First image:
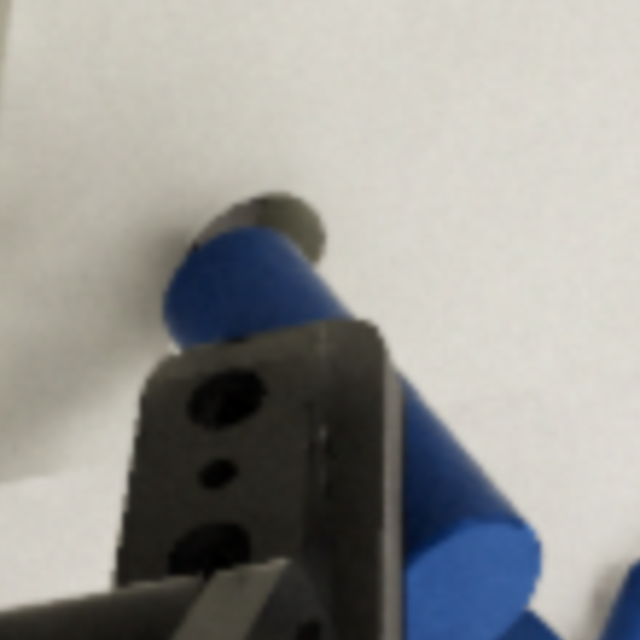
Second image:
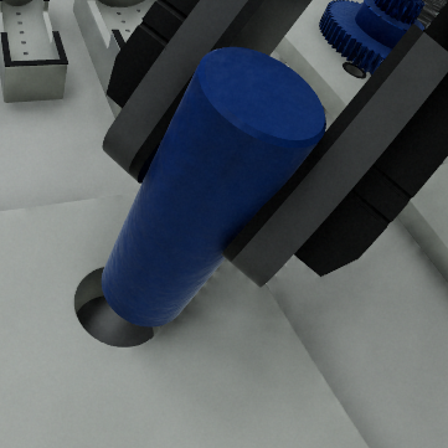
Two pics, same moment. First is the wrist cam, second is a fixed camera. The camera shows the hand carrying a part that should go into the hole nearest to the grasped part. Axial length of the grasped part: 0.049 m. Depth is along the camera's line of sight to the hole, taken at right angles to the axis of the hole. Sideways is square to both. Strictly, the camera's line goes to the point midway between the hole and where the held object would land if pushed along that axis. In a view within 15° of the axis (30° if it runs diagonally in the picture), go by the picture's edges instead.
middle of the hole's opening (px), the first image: [254, 263]
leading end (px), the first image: [234, 292]
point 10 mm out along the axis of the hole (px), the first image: [299, 319]
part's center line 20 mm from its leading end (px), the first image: [317, 402]
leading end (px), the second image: [143, 287]
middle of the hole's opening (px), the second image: [120, 304]
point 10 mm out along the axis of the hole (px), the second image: [127, 277]
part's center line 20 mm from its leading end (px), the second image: [179, 230]
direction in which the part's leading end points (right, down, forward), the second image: [-0.45, 0.68, 0.58]
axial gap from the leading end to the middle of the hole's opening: 4 mm
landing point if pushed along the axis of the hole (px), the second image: [140, 297]
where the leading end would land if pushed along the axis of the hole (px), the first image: [217, 271]

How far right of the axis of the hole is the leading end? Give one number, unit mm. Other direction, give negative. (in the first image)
-3

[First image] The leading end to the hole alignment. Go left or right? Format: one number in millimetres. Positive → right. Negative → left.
3

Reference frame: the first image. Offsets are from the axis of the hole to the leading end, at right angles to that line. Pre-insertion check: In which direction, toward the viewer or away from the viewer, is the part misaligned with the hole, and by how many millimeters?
Toward the viewer, 2 mm

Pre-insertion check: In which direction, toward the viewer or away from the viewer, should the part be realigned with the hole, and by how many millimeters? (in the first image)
Away from the viewer, 2 mm

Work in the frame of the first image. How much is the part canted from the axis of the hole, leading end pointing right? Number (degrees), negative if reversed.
0

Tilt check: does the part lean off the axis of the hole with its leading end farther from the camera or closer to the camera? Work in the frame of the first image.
farther

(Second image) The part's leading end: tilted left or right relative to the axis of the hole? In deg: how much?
6° left

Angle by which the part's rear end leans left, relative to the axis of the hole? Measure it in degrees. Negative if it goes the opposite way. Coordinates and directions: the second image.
-6

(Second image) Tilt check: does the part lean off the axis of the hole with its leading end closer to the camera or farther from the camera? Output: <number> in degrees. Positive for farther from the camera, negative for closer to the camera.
1
